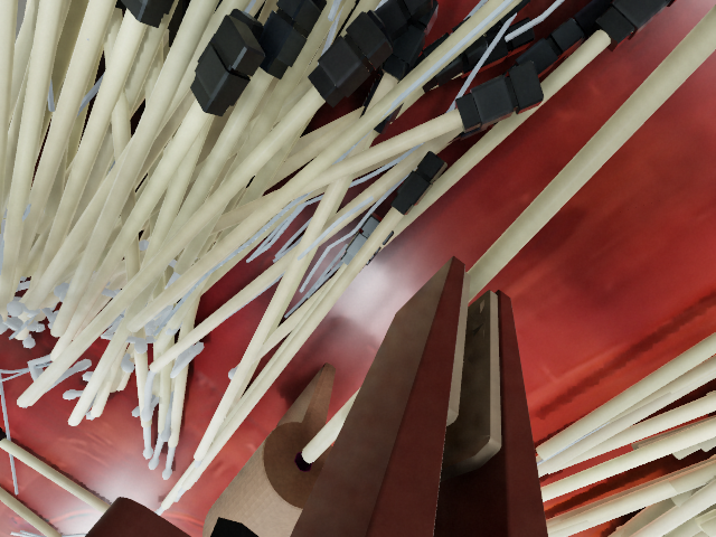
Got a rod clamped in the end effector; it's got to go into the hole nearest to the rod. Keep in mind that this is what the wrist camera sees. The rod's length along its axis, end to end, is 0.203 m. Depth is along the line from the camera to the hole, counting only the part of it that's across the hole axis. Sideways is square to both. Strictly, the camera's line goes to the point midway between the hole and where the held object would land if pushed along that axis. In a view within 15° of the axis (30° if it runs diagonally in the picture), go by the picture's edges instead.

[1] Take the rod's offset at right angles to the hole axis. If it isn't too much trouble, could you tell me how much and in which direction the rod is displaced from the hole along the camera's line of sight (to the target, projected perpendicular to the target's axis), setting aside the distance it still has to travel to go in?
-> 2.8 mm toward the camera
